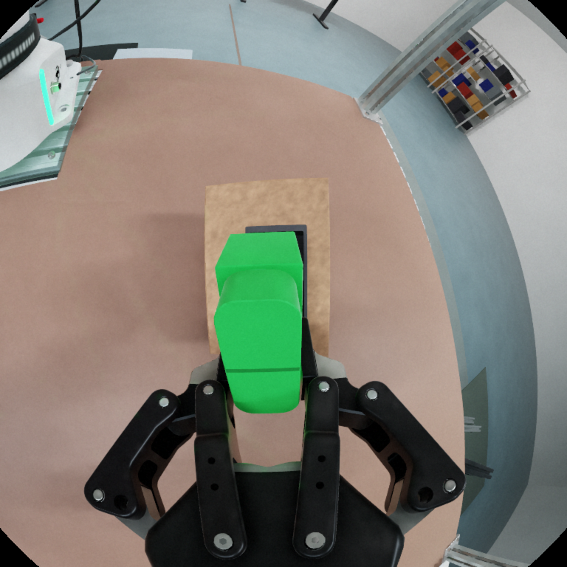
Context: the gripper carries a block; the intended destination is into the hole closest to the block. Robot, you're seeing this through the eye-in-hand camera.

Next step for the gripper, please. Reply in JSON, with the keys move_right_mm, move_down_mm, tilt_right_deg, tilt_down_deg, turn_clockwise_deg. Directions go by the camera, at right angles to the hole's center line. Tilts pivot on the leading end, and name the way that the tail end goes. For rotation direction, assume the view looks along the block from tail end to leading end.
{"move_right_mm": 0.0, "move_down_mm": 0.1, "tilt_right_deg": -10, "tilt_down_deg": -24, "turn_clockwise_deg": -1}
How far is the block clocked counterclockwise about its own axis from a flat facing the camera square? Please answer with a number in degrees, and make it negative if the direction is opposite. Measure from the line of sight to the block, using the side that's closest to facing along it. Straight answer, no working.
5
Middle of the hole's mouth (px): [276, 283]
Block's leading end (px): [265, 289]
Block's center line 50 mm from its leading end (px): [262, 357]
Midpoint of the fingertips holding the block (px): [266, 329]
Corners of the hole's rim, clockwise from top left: [248, 232], [303, 230], [303, 334], [250, 332]
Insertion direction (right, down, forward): [0.14, -0.10, 0.98]
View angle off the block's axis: 30°
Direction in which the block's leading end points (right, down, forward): [-0.04, -0.49, 0.87]
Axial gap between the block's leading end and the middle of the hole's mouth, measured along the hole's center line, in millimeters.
Can't tell exactly from nearly end-on: probably 25 to 43 mm. A look from the side would help.
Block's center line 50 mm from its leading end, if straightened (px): [234, 306]
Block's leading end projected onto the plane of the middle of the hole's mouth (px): [276, 283]
